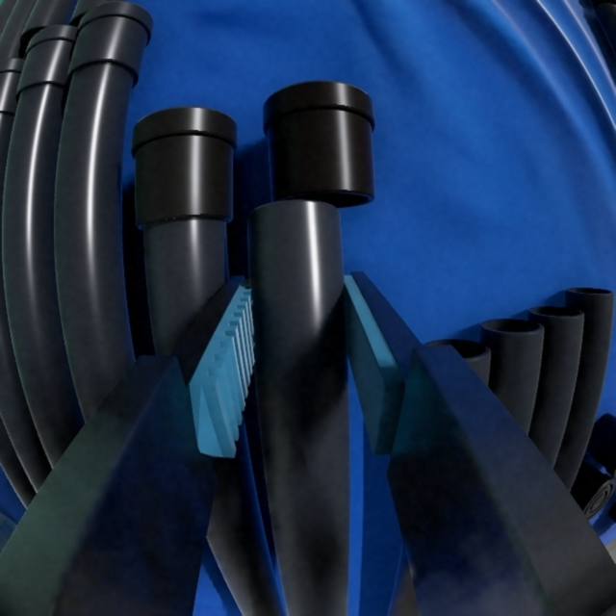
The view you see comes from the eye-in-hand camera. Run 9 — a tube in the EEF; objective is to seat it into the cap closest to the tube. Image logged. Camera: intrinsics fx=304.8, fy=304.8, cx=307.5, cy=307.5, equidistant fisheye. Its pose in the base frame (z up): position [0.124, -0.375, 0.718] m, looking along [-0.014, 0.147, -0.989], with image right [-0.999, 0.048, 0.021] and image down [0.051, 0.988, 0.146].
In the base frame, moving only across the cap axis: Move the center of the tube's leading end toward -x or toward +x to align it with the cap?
-x
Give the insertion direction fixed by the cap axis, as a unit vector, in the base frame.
[0.00, -1.00, 0.01]
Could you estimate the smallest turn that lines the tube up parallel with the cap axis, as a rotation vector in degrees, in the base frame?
[-9, 0, 0]
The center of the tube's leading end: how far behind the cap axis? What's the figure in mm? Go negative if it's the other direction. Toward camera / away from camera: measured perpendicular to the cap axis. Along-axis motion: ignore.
-3.5
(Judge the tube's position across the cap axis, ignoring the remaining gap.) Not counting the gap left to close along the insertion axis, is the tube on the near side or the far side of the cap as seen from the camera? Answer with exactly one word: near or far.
near
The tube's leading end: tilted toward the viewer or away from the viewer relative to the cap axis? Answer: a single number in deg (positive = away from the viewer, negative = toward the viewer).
9
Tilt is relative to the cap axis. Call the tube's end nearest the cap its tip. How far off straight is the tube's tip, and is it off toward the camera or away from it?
9°, away from the camera
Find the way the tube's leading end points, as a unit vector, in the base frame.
[0.00, -0.99, -0.14]
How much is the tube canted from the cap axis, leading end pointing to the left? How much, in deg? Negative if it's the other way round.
0
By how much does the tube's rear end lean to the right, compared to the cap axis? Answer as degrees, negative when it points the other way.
0
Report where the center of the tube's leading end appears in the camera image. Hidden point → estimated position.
(293, 214)
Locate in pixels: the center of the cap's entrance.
(323, 201)
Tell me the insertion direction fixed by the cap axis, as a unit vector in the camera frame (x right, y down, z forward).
[-0.05, -0.99, -0.16]
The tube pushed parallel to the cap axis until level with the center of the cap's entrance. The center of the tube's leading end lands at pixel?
(292, 200)
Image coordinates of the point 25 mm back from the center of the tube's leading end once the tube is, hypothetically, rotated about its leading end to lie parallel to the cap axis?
(298, 305)
